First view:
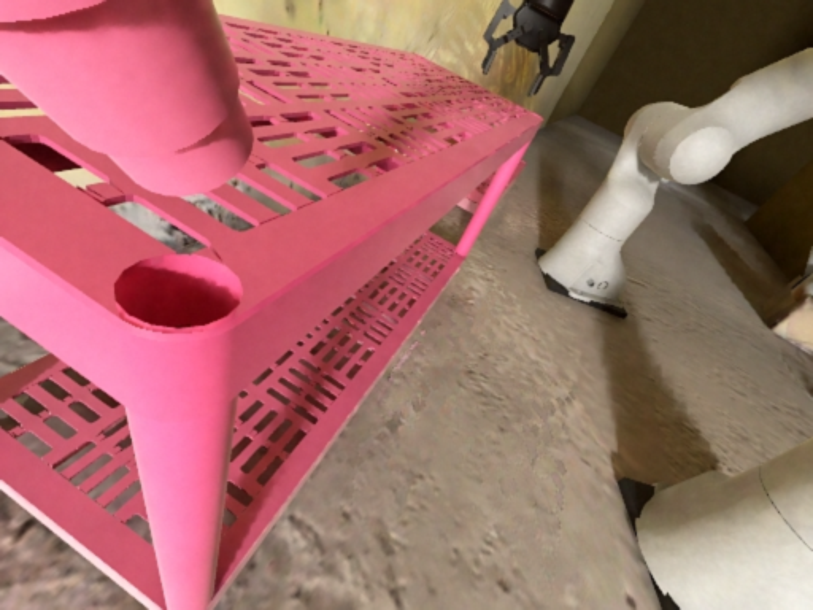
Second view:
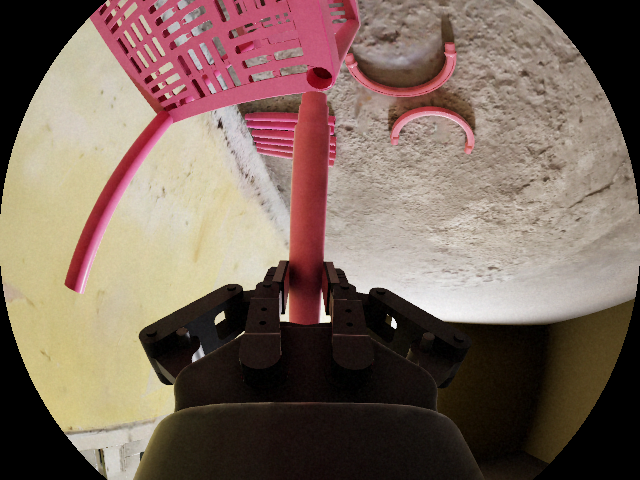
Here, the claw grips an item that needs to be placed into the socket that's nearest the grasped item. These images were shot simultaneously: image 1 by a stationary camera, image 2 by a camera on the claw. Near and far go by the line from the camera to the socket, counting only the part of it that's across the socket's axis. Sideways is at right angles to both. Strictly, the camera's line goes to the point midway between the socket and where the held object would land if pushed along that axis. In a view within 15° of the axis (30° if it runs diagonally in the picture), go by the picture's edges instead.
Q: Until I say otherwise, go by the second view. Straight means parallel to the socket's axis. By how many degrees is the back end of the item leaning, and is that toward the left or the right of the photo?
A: 20°, toward the right.
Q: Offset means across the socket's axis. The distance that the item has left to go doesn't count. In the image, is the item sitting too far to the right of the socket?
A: Yes
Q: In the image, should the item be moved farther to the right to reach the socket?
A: No
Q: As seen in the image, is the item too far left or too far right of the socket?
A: Too far right
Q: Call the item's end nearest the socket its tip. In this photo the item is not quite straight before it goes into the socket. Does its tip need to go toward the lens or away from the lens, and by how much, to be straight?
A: Away from the lens, 30°
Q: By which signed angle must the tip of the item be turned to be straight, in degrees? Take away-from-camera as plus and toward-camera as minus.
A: +30°
